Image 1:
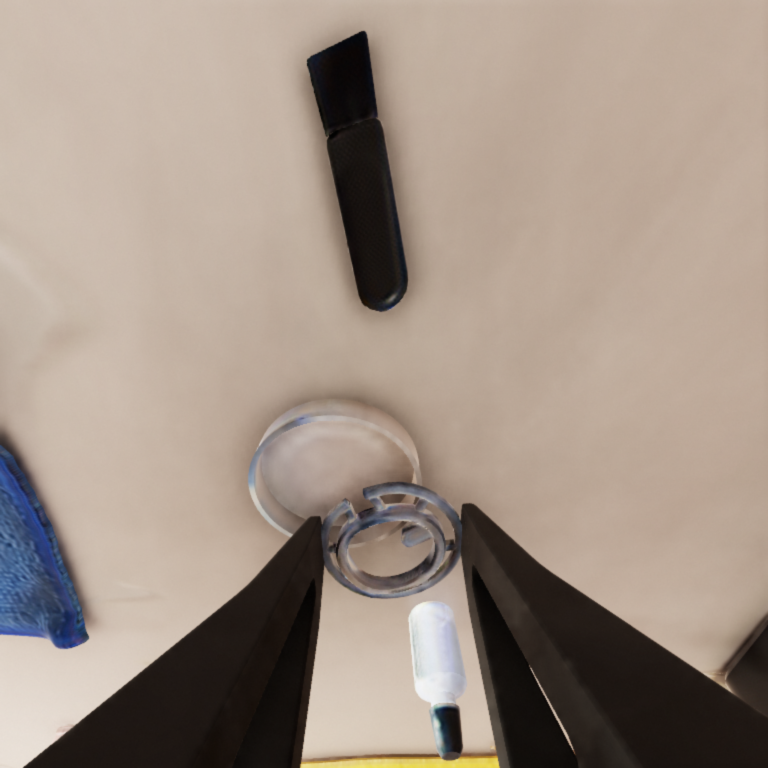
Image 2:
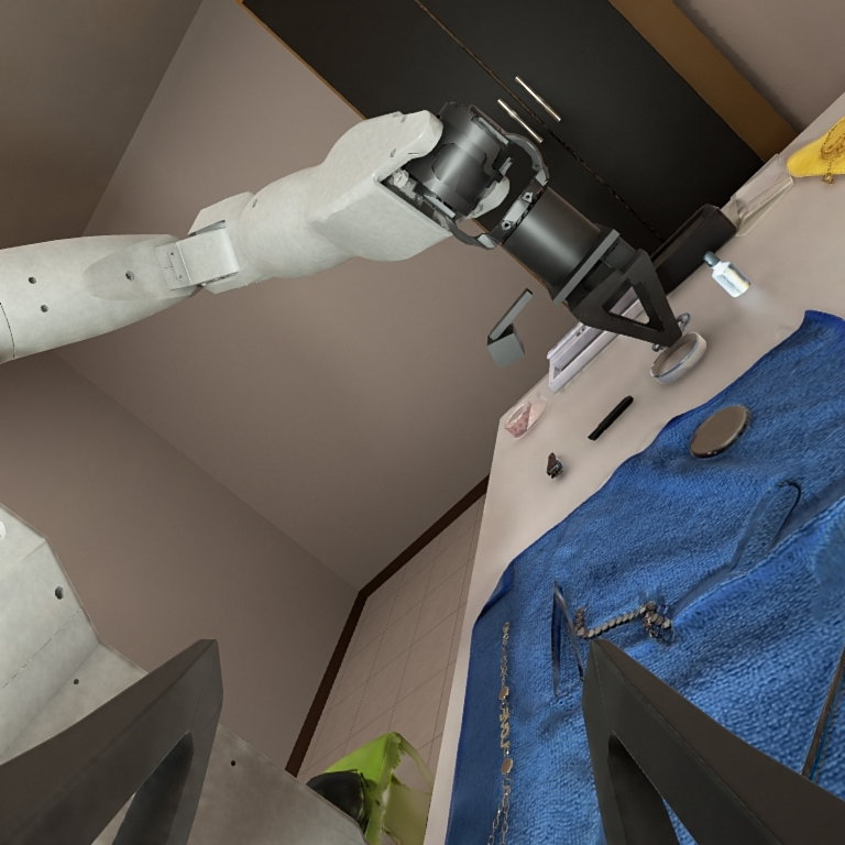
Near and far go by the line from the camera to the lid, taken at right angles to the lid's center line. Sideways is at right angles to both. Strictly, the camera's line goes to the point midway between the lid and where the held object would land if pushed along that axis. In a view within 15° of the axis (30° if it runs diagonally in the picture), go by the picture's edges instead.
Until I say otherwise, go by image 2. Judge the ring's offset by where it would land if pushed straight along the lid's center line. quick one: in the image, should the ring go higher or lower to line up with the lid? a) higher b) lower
b

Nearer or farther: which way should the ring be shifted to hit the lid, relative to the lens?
Nearer

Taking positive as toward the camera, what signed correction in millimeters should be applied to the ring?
+14.3 mm

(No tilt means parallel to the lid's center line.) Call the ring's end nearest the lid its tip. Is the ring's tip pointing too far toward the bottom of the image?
No
